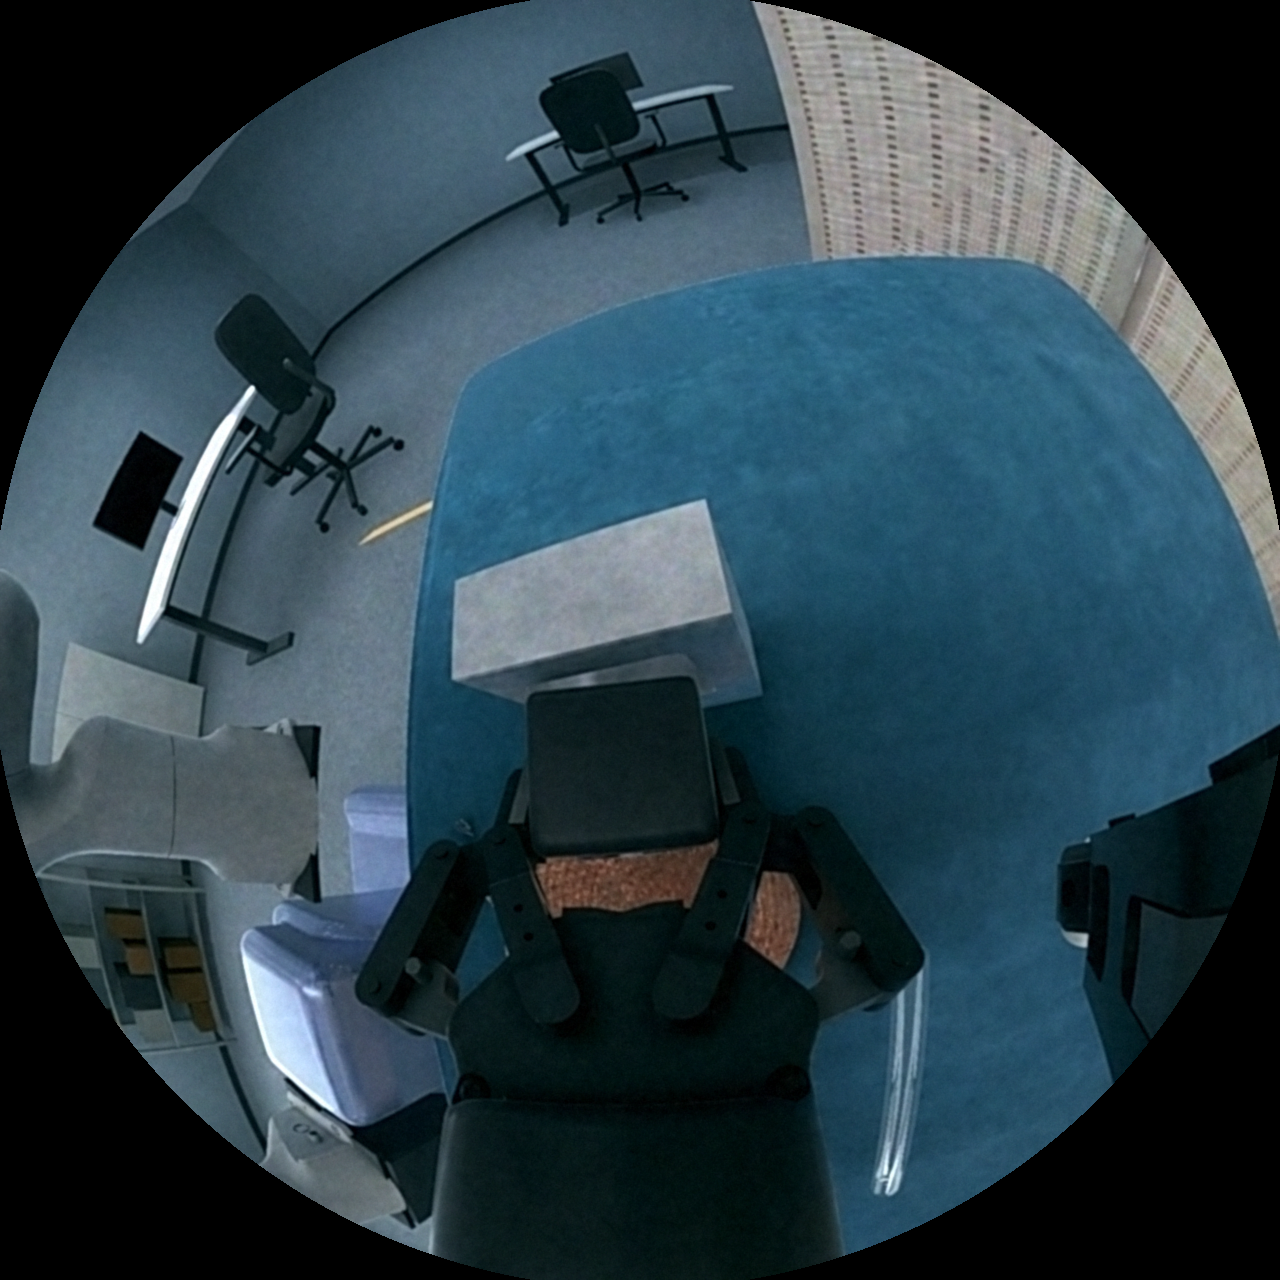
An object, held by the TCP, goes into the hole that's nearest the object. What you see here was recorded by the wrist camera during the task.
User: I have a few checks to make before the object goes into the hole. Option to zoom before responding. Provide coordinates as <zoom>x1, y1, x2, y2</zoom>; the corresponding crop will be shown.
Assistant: <zoom>430, 560, 790, 920</zoom>
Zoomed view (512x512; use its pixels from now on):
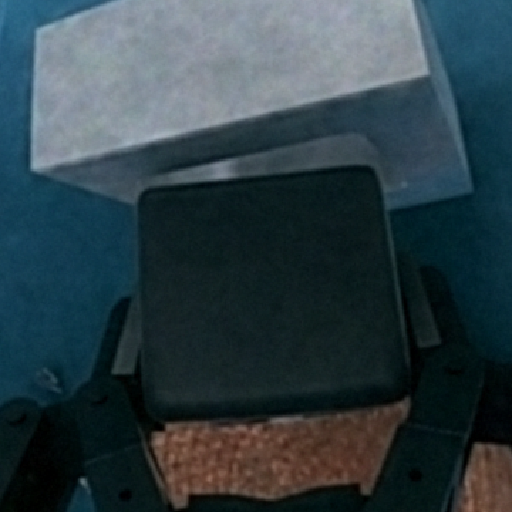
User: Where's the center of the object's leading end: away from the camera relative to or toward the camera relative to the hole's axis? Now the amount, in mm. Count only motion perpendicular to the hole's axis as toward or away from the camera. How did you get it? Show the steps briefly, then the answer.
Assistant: Leading end at (268, 211), hole at (285, 186)
Gap along the axis ≈ 6.5 mm
Pushed straight in, it lands at (265, 188)
Its miss has a component of 0.1 px toward the camera
Scale that way ≈ 0.86 px/mm
Offset = 0.1 / 0.86 = 0.1 mm
So: Toward, 0.1 mm
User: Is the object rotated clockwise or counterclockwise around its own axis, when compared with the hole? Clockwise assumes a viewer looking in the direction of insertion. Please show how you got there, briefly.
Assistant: Across its leading end, its midline runs from (171, 223) to (367, 197)
Matched to the hole, that would run from (181, 230) to (364, 188)
So it's rolled about 16° clockwise
So: Clockwise
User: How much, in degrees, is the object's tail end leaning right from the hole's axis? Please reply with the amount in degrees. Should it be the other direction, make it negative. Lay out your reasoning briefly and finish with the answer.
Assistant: Leading end at (268, 211)
50 mm back along its center line: (289, 395)
If it were straight, that would be at (290, 394)
The difference has a component of 0.7 px left
At about 3.91 px/mm, that's 0.7 / 3.91 = 0.2 mm
Its tail end leans asin(0.2 / 50) = 0° that way
So: 0
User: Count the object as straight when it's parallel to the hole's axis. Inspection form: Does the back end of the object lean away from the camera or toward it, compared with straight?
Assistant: The back end leans 7° toward the camera.
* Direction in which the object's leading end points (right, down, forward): [-0.12, -0.89, 0.45]
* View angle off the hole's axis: 76°
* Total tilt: 7°
